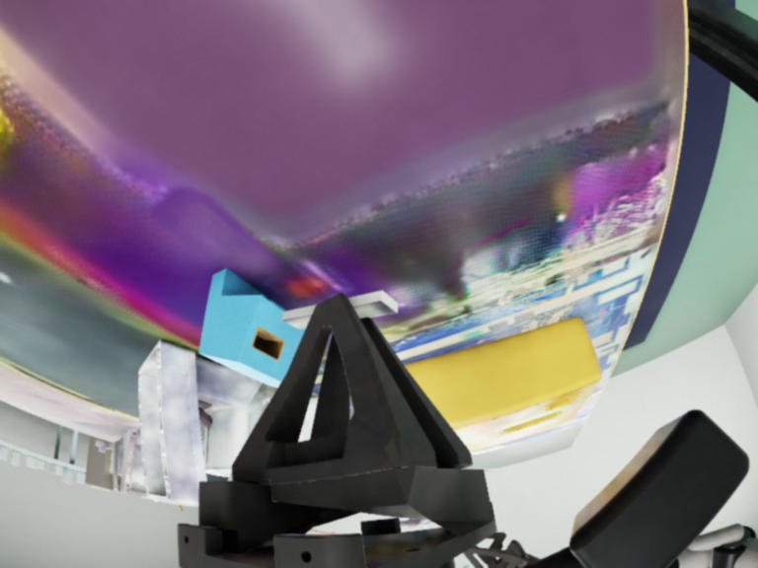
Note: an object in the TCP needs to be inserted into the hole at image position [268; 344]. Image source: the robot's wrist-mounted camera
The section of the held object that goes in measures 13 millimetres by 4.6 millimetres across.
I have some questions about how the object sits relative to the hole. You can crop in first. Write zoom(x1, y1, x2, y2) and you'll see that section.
zoom(250, 250, 400, 400)
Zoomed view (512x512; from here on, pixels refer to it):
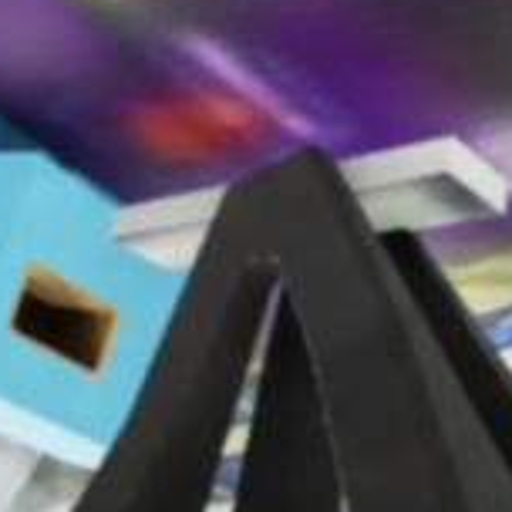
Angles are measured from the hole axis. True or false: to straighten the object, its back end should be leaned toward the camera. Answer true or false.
false
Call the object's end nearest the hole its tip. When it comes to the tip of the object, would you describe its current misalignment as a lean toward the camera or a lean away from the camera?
Away
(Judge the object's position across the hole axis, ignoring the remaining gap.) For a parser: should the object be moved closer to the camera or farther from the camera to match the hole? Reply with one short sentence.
It should be moved closer to the camera.
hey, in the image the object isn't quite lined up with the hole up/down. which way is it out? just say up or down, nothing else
up
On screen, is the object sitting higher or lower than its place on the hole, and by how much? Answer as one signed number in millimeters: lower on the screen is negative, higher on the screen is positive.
+12 mm
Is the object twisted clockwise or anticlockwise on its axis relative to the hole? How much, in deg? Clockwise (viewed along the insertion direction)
Anticlockwise, 3 degrees
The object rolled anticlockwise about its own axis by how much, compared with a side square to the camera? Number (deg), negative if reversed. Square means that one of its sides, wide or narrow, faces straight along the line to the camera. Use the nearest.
-29
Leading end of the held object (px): (143, 240)
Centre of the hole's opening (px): (64, 319)
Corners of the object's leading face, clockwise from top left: (114, 207), (177, 242), (172, 271), (107, 237)
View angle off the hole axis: 42 degrees
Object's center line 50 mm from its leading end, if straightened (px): (452, 252)
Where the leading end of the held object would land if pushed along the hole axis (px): (79, 236)
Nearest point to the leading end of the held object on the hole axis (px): (128, 327)
